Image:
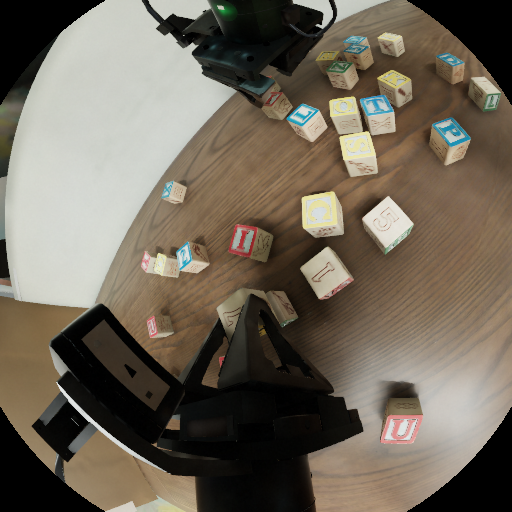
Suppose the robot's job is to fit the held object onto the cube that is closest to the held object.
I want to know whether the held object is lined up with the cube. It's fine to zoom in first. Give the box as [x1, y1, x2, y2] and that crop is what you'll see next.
[210, 270, 310, 370]
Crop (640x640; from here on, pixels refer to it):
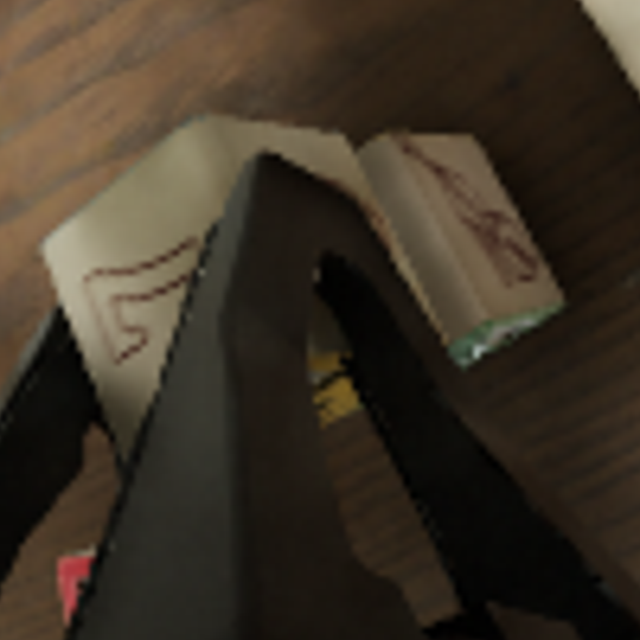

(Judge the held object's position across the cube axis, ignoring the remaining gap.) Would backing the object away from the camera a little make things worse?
No

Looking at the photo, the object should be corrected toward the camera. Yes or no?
No

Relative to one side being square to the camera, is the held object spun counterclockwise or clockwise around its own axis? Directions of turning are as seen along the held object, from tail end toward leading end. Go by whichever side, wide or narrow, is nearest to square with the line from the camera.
counterclockwise

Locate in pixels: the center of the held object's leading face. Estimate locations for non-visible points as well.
(317, 296)

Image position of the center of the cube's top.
(349, 280)

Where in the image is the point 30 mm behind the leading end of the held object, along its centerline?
(156, 298)

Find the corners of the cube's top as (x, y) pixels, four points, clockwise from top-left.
(231, 235), (378, 131), (483, 327), (321, 422)

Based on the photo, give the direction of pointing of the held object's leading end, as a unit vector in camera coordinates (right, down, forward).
[0.60, 0.22, 0.77]

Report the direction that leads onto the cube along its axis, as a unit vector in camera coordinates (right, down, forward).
[0.56, 0.17, 0.81]

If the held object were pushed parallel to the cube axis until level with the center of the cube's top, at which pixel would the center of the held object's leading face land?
(363, 289)
